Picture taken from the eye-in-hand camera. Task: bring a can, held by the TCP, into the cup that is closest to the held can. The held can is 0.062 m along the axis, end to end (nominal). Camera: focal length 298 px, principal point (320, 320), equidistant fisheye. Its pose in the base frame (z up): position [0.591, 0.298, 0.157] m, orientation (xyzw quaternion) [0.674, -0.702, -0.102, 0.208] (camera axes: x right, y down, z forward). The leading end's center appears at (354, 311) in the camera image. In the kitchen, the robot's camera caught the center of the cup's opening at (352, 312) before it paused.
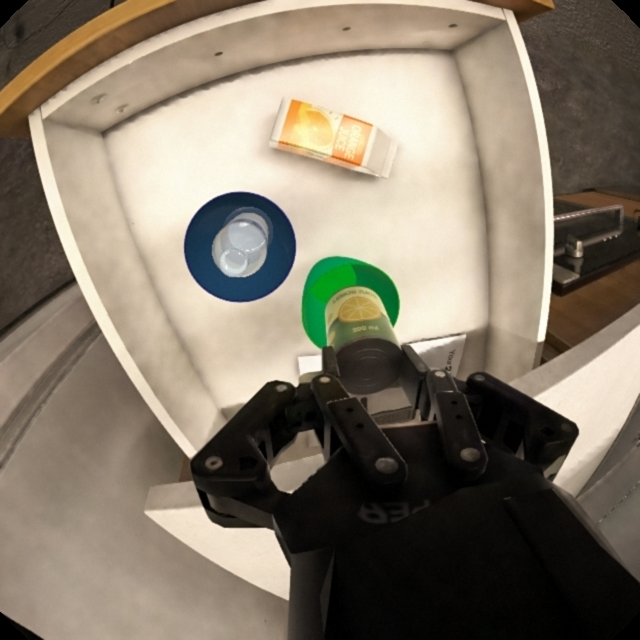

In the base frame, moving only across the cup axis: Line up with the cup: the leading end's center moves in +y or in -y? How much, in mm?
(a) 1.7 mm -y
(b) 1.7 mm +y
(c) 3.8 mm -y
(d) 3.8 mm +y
a

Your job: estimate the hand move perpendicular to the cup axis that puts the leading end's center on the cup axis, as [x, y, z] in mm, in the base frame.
[-5.2, -1.7, 0.0]

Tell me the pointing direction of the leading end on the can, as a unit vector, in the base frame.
[0.13, -0.12, -0.98]

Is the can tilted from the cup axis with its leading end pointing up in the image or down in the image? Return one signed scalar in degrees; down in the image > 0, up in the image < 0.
-7.4

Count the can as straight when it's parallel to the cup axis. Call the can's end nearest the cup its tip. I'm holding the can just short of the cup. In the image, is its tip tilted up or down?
Up

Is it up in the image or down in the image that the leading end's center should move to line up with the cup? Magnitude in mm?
5.2 mm down

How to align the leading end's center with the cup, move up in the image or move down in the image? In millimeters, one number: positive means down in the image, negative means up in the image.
5.2

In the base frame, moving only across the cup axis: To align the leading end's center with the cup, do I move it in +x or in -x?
-x

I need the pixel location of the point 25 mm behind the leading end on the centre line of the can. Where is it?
(358, 331)

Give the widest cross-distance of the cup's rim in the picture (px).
97

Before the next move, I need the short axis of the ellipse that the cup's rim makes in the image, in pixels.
86

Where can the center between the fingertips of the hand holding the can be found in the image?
(364, 359)

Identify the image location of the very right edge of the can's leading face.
(382, 311)

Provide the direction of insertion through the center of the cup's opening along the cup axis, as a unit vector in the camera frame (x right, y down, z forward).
[-0.15, -0.42, 0.89]

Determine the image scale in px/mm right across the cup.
1.3

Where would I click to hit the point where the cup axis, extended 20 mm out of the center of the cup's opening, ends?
(360, 324)

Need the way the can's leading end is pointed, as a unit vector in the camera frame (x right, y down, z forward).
[-0.03, -0.54, 0.84]

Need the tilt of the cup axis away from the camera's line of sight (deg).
28.4

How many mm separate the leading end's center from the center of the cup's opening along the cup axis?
8.9 mm

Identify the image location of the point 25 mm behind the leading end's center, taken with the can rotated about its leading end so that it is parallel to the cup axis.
(363, 326)

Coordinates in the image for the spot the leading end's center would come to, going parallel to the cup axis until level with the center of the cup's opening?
(351, 306)
